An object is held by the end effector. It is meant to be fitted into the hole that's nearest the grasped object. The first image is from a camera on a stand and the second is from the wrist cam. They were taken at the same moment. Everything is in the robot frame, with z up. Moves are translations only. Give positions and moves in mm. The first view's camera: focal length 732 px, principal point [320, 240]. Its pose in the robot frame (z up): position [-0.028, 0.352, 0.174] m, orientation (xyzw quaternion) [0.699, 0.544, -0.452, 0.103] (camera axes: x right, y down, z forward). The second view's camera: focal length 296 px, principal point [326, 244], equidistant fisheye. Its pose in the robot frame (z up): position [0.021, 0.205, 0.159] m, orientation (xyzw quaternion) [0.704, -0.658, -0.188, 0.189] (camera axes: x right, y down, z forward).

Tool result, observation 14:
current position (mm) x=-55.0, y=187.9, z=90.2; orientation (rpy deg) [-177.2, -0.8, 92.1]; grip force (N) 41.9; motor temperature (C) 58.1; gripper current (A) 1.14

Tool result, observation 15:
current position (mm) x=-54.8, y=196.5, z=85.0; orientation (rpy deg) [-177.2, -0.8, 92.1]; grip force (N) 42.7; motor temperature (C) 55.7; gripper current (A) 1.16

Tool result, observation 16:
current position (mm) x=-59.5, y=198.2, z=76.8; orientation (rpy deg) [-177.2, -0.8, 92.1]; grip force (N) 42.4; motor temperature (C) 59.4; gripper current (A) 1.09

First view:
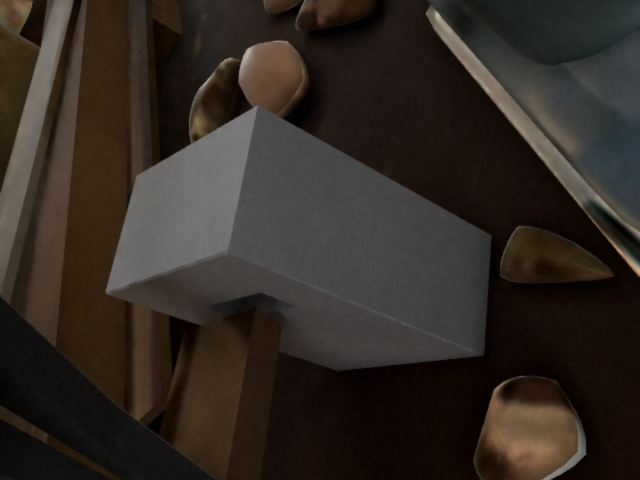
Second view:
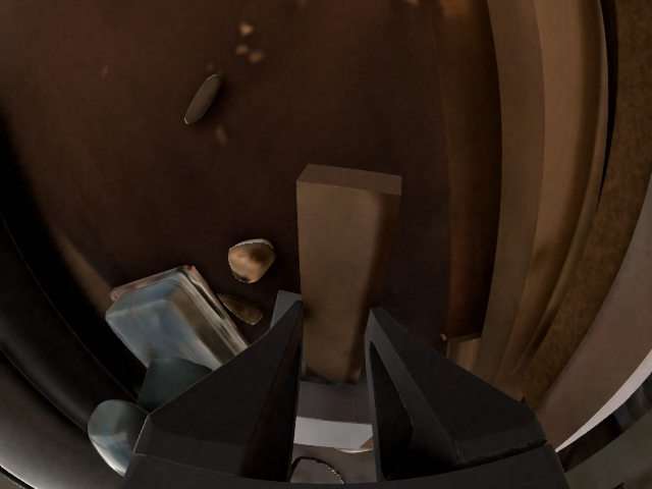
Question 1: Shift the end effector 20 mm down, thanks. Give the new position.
x=-59.5, y=198.2, z=56.8
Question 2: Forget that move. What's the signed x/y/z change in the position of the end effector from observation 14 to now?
x=-4.5, y=10.3, z=-13.4
